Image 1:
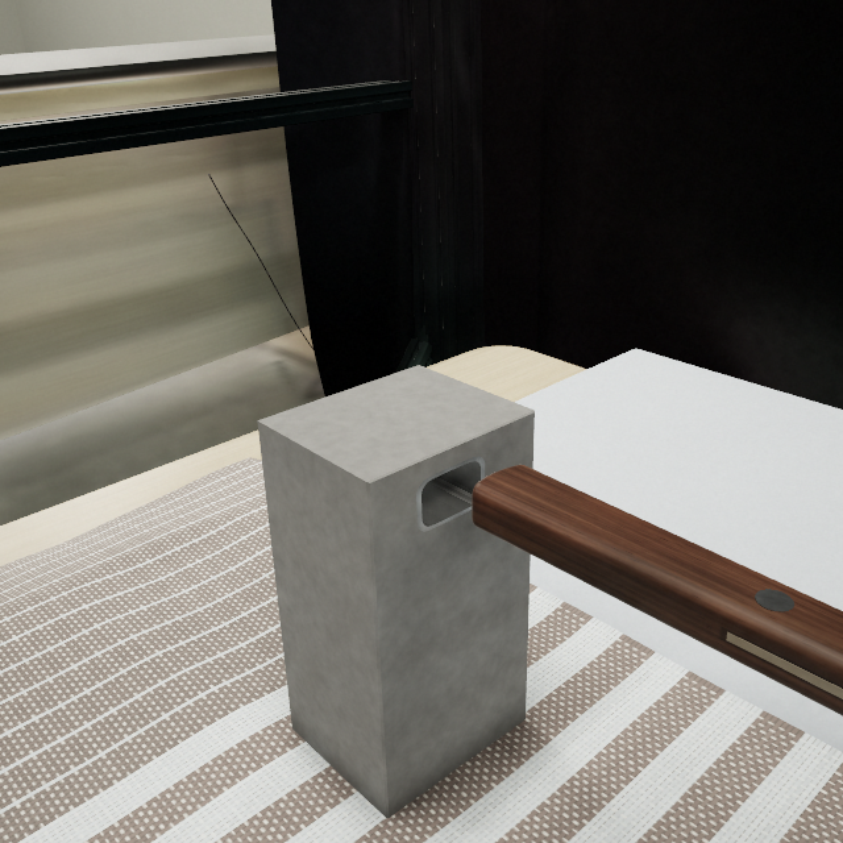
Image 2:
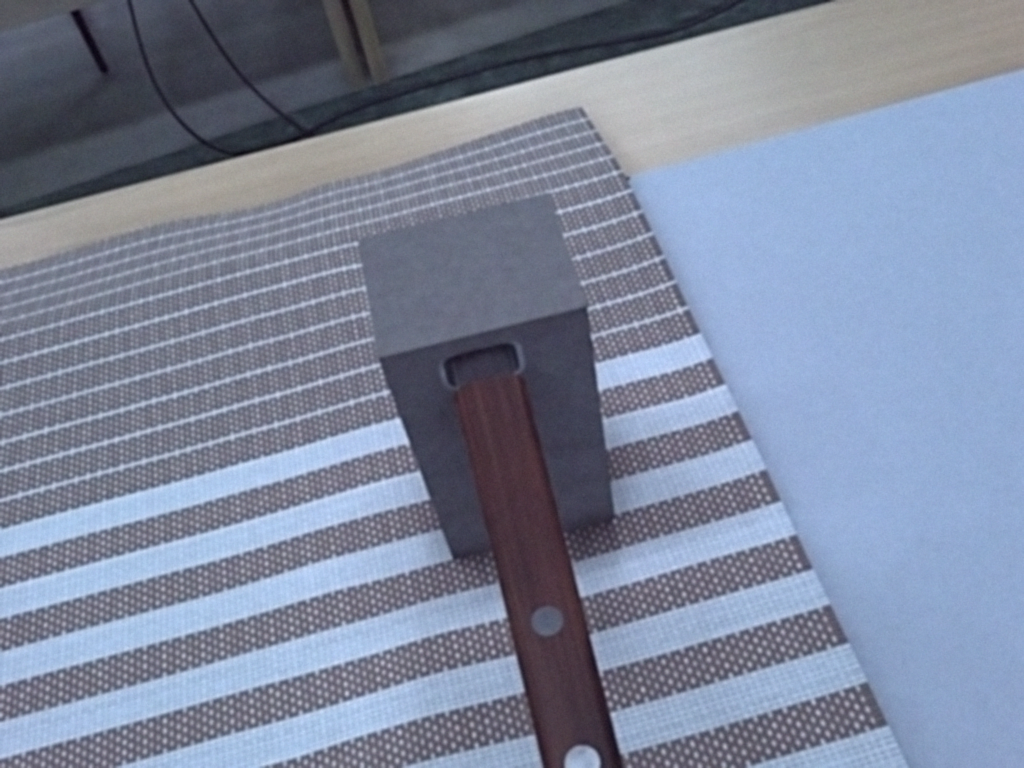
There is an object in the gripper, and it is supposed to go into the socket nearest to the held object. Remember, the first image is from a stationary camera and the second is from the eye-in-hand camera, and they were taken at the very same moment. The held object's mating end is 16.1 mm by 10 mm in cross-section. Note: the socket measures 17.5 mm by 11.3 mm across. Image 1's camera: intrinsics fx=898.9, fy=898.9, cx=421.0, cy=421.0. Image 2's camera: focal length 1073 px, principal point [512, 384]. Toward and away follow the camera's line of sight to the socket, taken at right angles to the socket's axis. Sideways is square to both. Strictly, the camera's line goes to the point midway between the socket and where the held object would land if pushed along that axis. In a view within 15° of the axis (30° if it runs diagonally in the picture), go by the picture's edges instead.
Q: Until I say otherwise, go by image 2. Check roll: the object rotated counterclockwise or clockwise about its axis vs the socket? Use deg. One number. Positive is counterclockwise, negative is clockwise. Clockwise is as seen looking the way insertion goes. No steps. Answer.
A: -1
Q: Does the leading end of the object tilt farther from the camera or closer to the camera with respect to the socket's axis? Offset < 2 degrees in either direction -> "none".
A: none
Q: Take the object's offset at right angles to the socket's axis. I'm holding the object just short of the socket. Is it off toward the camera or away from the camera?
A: It's off toward the camera.
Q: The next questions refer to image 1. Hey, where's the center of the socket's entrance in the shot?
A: [452, 493]
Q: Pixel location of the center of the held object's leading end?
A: [492, 491]
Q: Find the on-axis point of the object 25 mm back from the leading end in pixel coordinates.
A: [588, 538]
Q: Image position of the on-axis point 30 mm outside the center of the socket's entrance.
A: [558, 548]
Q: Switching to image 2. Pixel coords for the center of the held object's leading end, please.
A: [489, 388]
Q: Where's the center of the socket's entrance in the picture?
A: [481, 365]
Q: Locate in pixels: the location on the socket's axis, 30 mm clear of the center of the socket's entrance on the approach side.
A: [506, 467]
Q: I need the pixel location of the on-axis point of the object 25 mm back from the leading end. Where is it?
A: [511, 478]
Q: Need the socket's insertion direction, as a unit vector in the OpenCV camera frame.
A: [-0.20, -0.74, 0.64]
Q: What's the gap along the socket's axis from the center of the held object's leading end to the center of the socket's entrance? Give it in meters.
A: 0.0118 m
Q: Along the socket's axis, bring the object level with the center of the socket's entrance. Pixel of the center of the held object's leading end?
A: [480, 350]
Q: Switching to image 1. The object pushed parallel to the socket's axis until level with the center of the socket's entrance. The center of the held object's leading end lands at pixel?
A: [453, 471]
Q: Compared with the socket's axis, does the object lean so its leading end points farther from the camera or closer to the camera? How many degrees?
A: 0 degrees
